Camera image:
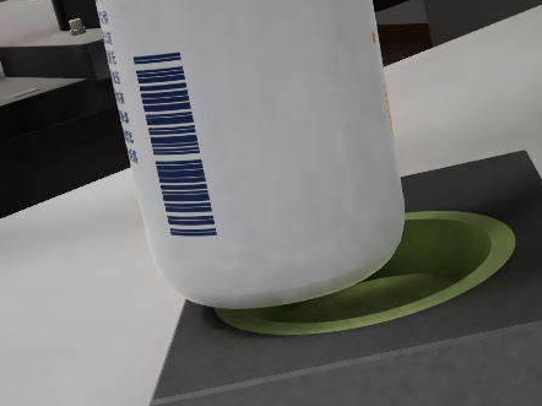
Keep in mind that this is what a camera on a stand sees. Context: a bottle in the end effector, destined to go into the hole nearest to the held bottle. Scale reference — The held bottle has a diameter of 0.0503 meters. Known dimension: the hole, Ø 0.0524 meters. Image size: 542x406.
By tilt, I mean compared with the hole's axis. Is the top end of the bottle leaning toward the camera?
No
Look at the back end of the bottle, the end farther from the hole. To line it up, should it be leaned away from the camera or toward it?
Toward it
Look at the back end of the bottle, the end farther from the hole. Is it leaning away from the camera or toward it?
Away
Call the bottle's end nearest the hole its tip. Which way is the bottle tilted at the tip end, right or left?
Left
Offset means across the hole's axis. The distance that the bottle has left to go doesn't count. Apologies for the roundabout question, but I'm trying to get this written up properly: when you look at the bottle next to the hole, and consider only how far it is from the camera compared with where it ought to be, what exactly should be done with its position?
Move it farther from the camera
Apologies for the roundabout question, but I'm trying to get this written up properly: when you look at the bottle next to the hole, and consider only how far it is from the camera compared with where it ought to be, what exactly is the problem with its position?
It's too close to the camera
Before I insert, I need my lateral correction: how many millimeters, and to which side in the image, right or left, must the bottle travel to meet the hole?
15 mm, right
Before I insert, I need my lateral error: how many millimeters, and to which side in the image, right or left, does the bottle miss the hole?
15 mm, left
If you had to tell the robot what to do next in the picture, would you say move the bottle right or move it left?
I'd say move it right.
